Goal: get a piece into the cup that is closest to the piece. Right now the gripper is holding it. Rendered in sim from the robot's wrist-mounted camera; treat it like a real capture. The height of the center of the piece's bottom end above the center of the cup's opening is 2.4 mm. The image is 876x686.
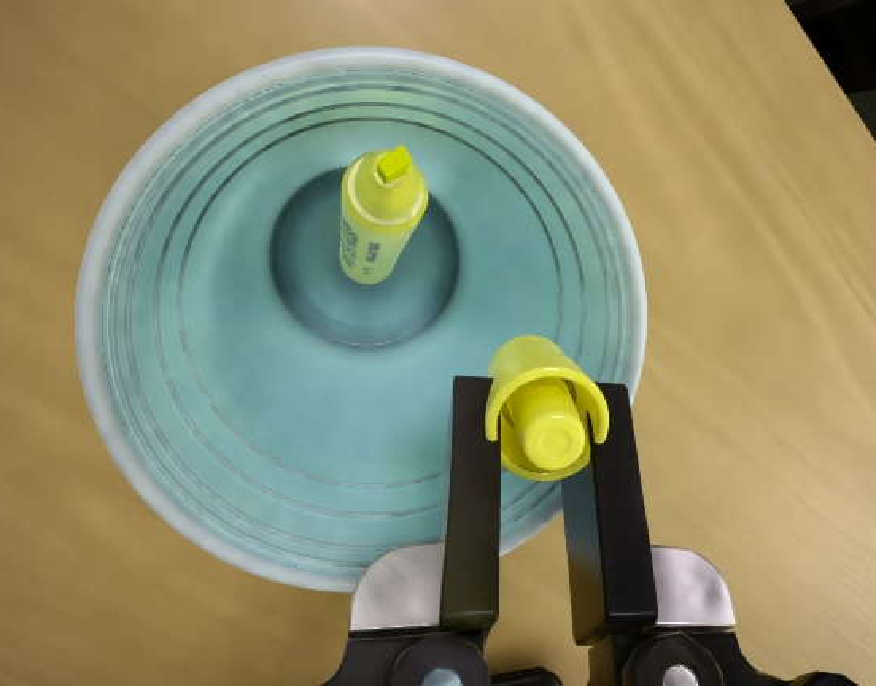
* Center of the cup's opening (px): (398, 351)
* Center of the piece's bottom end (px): (528, 374)
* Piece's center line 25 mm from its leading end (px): (550, 433)
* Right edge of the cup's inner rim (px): (639, 331)
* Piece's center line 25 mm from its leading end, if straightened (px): (576, 426)
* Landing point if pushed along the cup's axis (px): (524, 370)
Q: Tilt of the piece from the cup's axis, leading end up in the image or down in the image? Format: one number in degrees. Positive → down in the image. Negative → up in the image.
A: -2
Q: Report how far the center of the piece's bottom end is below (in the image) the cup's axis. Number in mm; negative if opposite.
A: 6
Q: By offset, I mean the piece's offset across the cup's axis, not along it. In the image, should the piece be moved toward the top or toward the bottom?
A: Top
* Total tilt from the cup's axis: 9°
